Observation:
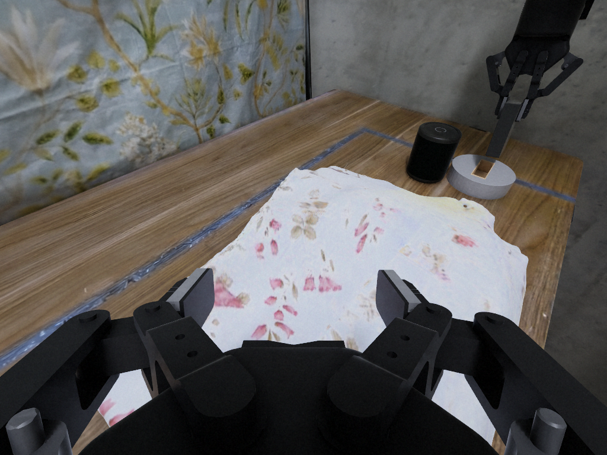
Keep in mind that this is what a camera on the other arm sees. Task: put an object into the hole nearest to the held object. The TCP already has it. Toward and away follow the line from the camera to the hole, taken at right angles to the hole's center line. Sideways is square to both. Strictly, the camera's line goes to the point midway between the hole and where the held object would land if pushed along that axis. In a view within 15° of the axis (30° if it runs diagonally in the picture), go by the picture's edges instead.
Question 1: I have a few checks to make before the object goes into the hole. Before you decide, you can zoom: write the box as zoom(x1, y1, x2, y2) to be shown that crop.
zoom(450, 60, 570, 180)
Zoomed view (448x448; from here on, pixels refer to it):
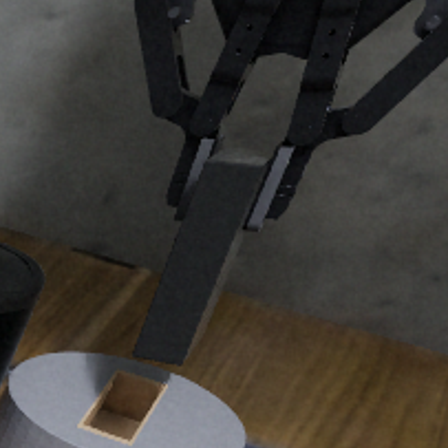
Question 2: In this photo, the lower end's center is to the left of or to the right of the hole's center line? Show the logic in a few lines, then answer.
Lower end at (168, 346), hole at (124, 405)
Gap along the axis ≈ 36.2 mm
Pushed straight in, it lands at (135, 406)
Its miss has a component of 10.4 px to the right
Scale that way ≈ 2.05 px/mm
Offset = 10.4 / 2.05 = 5.1 mm
Answer: right
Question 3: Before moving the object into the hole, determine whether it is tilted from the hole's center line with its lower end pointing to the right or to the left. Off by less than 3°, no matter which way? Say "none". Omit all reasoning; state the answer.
right
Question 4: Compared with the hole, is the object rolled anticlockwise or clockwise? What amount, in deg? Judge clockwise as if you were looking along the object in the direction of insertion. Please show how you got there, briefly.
Across its lower end, its midline runs from (143, 341) to (192, 351)
Matched to the hole, that would run from (143, 341) to (192, 351)
So it's rolled about 0°
Answer: 0°
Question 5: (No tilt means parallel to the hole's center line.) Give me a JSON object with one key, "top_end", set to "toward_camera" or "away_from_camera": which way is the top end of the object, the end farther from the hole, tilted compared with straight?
{"top_end": "away_from_camera"}
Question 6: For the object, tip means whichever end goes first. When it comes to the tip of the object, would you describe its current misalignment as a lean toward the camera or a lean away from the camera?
Toward
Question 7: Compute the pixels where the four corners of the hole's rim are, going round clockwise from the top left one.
(118, 372), (163, 387), (130, 441), (82, 424)
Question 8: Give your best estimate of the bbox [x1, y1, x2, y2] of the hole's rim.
[82, 372, 163, 441]
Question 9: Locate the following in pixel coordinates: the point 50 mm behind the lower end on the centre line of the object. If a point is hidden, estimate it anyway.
(207, 247)
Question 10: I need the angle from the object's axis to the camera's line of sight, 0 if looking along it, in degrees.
77°
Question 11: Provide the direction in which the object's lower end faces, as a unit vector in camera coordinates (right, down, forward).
[-0.03, 0.85, 0.53]
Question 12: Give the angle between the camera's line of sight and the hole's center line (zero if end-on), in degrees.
64°
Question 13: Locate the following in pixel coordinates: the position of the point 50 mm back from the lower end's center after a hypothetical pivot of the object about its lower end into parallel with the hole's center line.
(218, 254)
